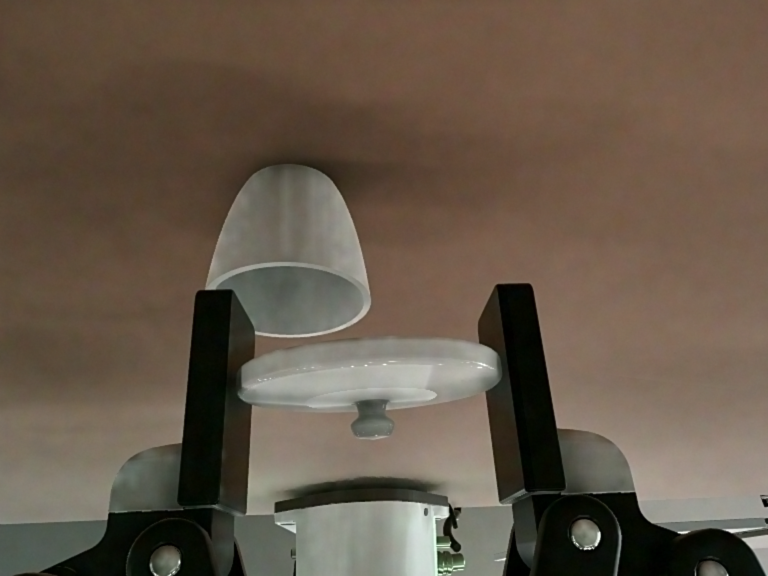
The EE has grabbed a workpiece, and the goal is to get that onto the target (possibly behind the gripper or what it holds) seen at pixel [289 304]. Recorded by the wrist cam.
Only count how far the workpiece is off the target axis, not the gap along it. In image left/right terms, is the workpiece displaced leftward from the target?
No

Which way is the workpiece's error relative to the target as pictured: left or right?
Right

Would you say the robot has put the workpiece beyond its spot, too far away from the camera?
No

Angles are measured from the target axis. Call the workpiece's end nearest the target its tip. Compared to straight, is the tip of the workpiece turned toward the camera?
Yes

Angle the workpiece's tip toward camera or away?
away

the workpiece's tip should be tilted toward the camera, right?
no
